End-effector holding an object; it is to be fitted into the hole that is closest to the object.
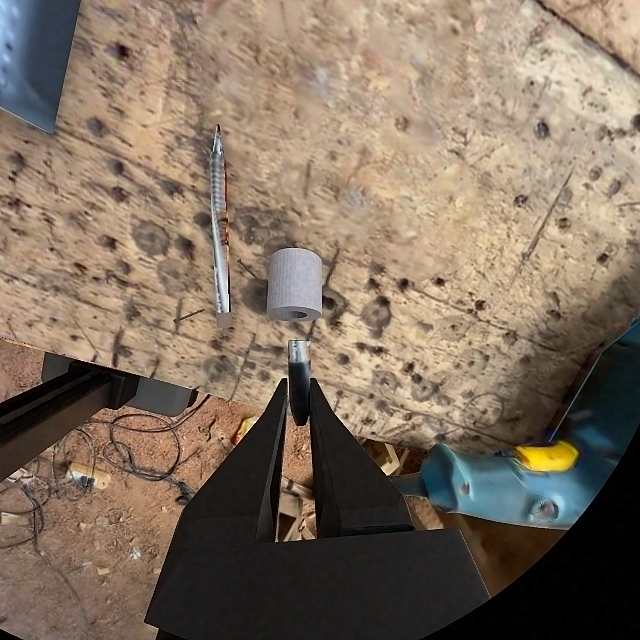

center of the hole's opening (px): [294, 314]
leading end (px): [299, 340]
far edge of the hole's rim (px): [294, 318]
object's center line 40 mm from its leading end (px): [299, 409]
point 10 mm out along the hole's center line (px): [294, 331]
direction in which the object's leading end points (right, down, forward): [0.00, -1.00, 0.07]
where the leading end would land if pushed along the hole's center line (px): [300, 316]
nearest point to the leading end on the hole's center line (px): [293, 339]
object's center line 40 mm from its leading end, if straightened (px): [298, 412]
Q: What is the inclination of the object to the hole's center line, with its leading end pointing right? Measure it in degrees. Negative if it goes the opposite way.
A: -1
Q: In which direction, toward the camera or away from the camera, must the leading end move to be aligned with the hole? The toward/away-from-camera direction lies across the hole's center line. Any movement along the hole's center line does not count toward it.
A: toward
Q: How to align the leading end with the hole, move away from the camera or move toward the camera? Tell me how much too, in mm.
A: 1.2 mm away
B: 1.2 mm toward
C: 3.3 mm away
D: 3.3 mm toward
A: D
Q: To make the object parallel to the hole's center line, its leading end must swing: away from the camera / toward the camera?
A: away
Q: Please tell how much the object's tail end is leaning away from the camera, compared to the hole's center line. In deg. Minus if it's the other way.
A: +12
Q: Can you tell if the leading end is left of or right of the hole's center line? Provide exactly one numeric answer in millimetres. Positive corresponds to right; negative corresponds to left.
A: +3.4
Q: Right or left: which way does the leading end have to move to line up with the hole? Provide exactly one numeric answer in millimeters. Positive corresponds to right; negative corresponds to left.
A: -3.4
